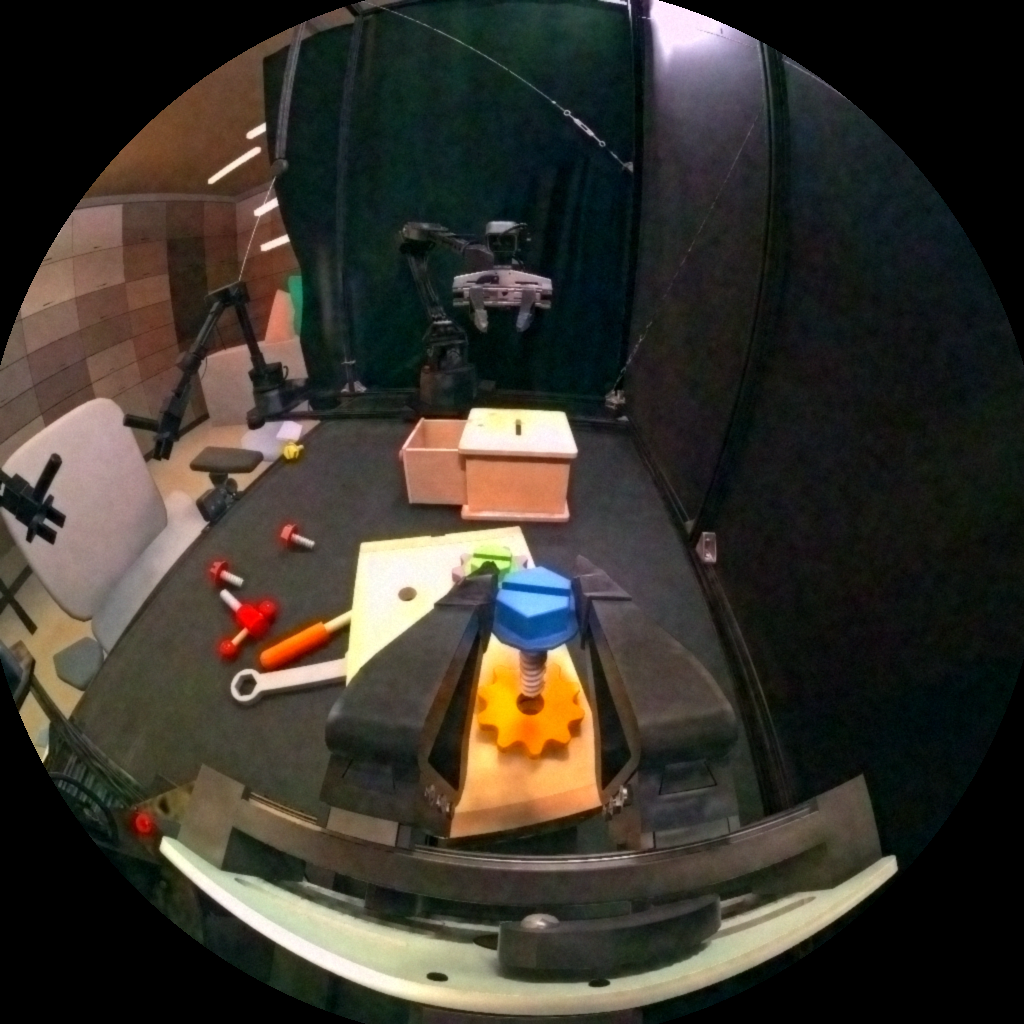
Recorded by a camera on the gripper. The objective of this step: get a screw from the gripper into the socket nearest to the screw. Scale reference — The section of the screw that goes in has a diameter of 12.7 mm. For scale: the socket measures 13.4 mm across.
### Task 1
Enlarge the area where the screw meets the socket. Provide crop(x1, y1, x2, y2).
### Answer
crop(460, 620, 610, 770)
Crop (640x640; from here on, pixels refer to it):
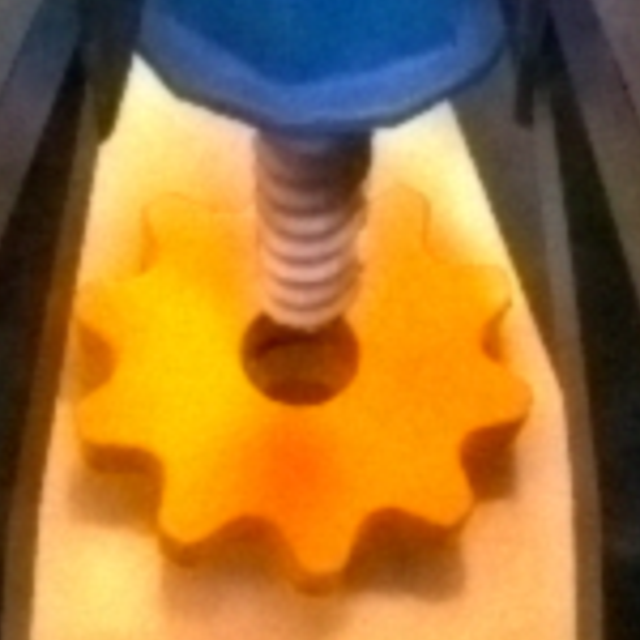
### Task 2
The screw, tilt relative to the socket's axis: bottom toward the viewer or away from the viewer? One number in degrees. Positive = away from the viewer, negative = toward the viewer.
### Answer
-7
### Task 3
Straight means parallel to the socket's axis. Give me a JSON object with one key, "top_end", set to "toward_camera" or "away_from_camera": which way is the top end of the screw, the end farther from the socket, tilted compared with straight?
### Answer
{"top_end": "away_from_camera"}
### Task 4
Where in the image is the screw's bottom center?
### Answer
(308, 288)
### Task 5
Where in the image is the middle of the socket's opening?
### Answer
(300, 353)
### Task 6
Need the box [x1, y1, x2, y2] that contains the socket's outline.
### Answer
[240, 301, 359, 406]
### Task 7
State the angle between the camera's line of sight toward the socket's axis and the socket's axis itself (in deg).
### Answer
25 degrees
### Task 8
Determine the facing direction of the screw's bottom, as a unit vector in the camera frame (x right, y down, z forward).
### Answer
[0.02, 0.88, 0.47]
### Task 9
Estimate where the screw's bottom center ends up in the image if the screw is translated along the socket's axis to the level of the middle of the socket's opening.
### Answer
(297, 352)
